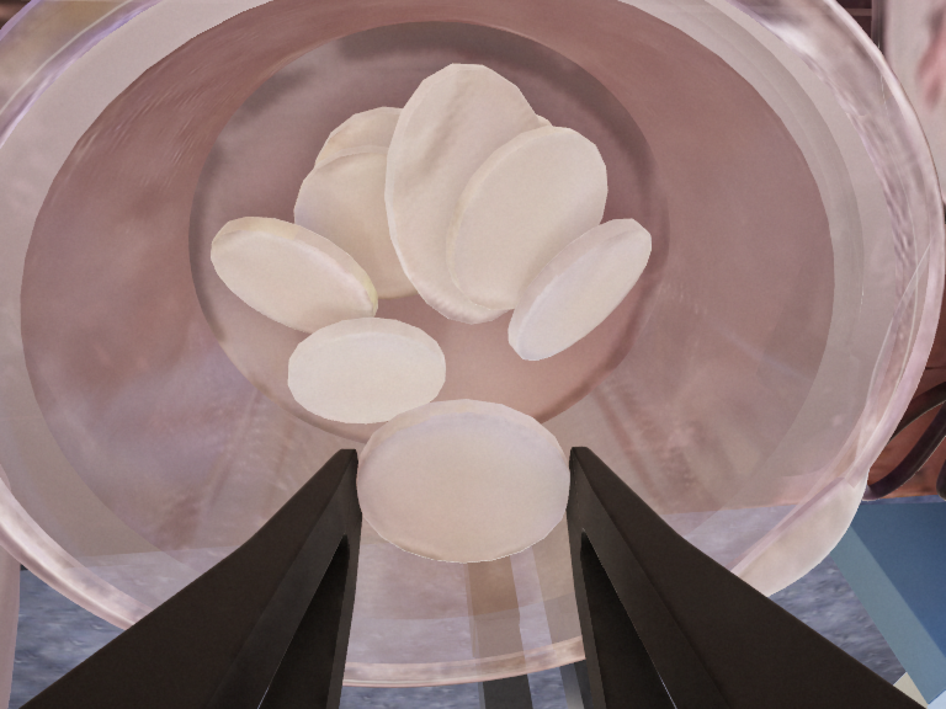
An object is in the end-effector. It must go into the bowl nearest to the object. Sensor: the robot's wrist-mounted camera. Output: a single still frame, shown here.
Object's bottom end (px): (463, 477)
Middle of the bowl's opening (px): (458, 463)
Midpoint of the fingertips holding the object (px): (464, 473)
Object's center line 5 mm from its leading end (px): (464, 498)
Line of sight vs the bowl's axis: 48 degrees
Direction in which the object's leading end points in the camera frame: [-0.05, -0.60, 0.80]
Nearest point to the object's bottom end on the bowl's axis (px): (459, 472)
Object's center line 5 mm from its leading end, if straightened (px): (466, 498)
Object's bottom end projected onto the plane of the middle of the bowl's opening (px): (462, 468)
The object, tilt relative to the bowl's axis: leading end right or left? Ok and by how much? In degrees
Right, 3 degrees
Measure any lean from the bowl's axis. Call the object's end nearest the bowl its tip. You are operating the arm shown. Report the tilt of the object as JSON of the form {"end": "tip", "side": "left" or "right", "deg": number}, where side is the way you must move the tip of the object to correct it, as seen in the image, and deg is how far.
{"end": "tip", "side": "left", "deg": 3}
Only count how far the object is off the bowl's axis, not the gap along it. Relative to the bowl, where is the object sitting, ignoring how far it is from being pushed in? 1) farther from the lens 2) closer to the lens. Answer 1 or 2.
1
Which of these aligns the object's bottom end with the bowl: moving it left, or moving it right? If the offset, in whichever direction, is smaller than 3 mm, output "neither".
neither
